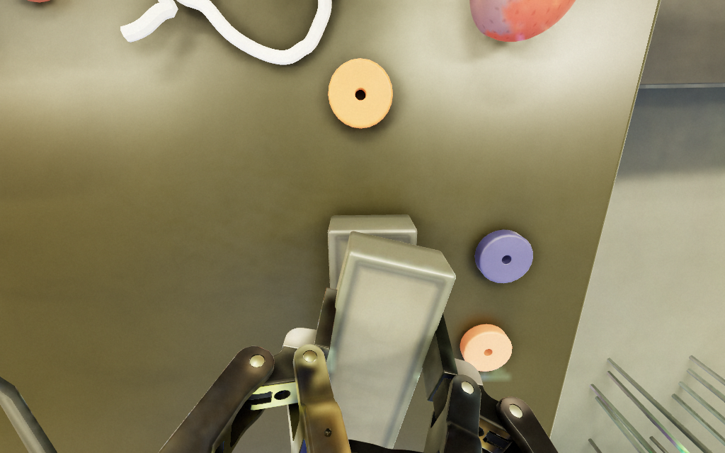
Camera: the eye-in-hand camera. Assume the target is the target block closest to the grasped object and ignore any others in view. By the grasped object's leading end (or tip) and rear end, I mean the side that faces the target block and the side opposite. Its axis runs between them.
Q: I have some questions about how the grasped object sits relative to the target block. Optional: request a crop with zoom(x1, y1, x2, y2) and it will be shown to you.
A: zoom(240, 133, 560, 453)
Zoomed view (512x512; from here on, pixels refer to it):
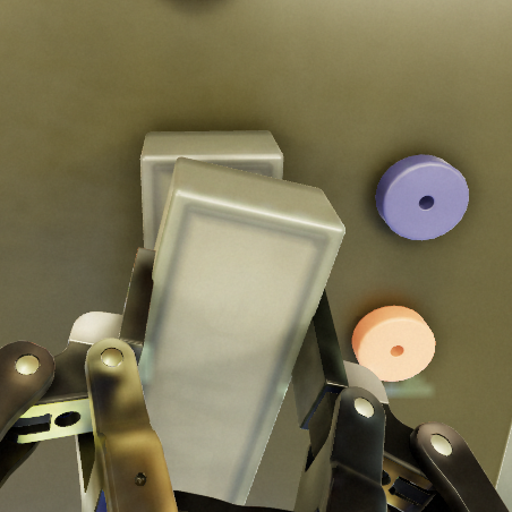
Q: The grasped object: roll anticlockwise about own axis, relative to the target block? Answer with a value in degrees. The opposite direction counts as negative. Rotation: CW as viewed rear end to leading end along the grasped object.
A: -14
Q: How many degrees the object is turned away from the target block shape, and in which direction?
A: 14° clockwise
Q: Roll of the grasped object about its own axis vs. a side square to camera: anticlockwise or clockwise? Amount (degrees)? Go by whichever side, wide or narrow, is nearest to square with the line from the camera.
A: 16° clockwise
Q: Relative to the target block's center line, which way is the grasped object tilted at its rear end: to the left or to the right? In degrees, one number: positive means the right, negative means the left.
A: -1
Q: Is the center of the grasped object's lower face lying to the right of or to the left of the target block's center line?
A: left
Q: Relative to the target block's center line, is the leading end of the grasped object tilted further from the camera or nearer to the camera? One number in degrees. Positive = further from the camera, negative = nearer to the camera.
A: 1
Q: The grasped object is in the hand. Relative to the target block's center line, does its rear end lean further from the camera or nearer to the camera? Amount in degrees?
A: 1° nearer
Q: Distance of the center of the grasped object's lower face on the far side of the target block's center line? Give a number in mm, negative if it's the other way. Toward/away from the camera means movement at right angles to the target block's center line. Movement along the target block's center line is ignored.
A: 0.6
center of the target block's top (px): [211, 308]
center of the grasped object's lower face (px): [205, 325]
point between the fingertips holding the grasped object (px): [224, 282]
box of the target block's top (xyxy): [139, 153, 285, 434]
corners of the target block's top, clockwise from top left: [139, 155], [285, 153], [270, 431], [151, 434]
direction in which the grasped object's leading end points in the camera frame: [0.00, -0.31, 0.95]
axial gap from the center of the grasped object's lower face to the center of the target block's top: 9.5 mm
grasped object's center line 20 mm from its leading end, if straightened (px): [207, 364]
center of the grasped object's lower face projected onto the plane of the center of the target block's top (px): [204, 309]
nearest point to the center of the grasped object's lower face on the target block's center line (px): [212, 323]
